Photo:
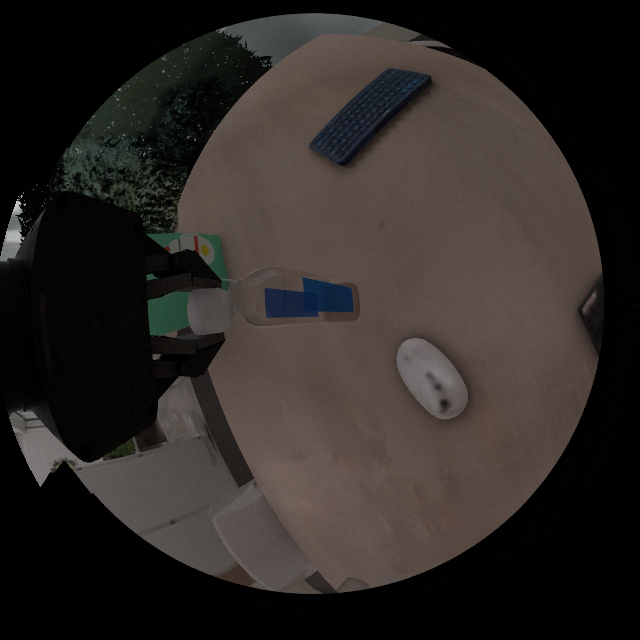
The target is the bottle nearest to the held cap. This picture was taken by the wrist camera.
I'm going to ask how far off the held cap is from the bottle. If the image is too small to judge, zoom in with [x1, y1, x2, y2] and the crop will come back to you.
[170, 270, 280, 380]
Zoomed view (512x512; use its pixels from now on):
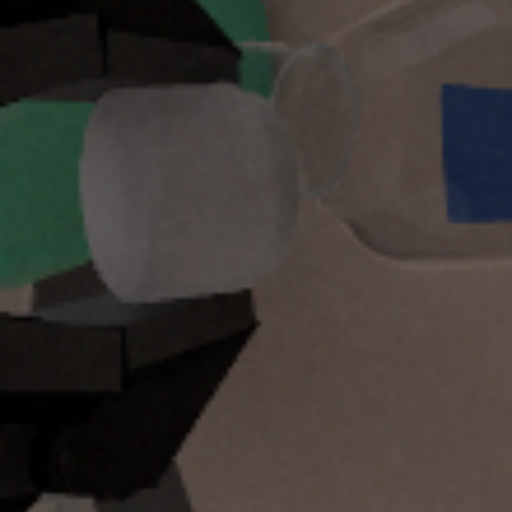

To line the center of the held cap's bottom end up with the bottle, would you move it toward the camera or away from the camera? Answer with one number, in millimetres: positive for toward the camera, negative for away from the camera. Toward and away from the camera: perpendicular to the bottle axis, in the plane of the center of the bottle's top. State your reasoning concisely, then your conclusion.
Leading end at (253, 184), bottle at (236, 116)
Gap along the axis ≈ 7.3 mm
Pushed straight on, it lands at (291, 184)
Its miss has a component of 57.8 px toward the camera
Scale that way ≈ 2.97 px/mm
Offset = 57.8 / 2.97 = 19.5 mm
Answer: -19.5

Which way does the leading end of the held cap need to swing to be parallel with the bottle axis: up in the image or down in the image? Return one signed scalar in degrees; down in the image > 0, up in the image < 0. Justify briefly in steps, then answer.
Leading end at (253, 184)
20 mm back along its center line: (139, 194)
If it were straight, that would be at (140, 183)
The difference has a component of 11.1 px down in the image
At about 6.82 px/mm, that's 11.1 / 6.82 = 1.6 mm
Its tail end leans asin(1.6 / 20) = 5° that way, so its leading end points up in the image
Answer: +5

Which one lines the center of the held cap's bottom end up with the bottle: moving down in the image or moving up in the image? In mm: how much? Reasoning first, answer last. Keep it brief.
Leading end at (253, 184), bottle at (236, 116)
Gap along the axis ≈ 7.3 mm
Pushed straight on, it lands at (291, 184)
Its miss has a component of 66.4 px down in the image
Scale that way ≈ 5.93 px/mm
Offset = 66.4 / 5.93 = 11.2 mm
Answer: Up, 11.2 mm

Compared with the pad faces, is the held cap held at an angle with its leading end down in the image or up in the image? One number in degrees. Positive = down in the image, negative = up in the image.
-1

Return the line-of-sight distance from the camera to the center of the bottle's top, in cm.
19.0 cm

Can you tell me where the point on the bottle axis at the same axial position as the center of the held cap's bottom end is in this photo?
(200, 114)

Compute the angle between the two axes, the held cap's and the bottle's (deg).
5°
